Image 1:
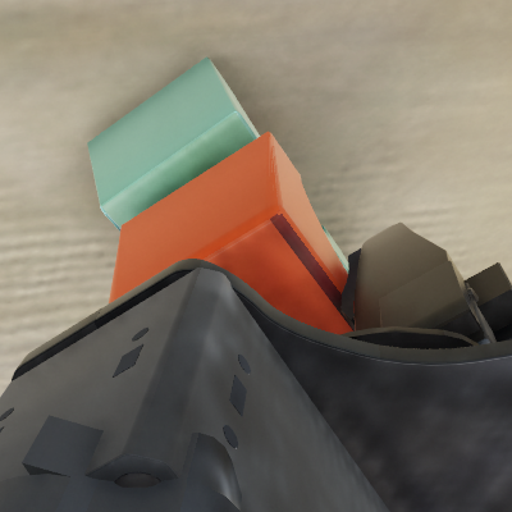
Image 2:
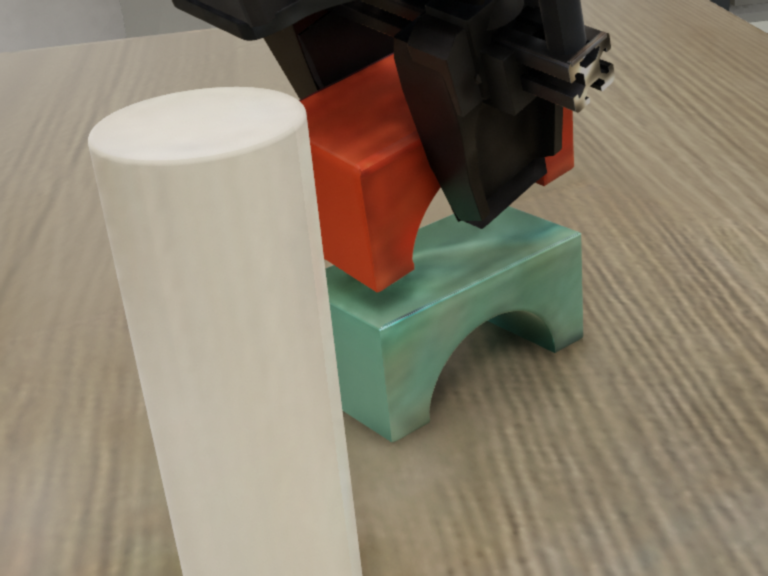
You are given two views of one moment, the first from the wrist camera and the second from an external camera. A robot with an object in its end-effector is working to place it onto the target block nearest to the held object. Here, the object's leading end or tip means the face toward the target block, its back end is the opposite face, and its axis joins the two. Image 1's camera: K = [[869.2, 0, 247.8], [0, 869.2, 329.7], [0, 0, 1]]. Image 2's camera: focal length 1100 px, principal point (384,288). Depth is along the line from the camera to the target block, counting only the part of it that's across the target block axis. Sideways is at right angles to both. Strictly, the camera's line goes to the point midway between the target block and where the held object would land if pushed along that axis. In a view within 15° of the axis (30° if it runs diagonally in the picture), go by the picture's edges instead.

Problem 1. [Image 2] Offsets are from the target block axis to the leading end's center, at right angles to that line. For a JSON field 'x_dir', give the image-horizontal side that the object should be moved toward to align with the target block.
right
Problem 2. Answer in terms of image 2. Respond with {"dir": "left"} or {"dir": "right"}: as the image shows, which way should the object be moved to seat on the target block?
{"dir": "right"}
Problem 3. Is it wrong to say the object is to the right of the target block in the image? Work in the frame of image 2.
Yes
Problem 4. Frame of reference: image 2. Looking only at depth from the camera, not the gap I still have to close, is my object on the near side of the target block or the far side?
It's on the far side.
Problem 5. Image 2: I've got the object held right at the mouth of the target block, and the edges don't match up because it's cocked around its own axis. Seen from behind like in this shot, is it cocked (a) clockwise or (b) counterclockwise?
b
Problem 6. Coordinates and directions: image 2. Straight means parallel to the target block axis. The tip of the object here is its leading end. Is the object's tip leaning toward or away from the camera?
It's leaning away from the camera.
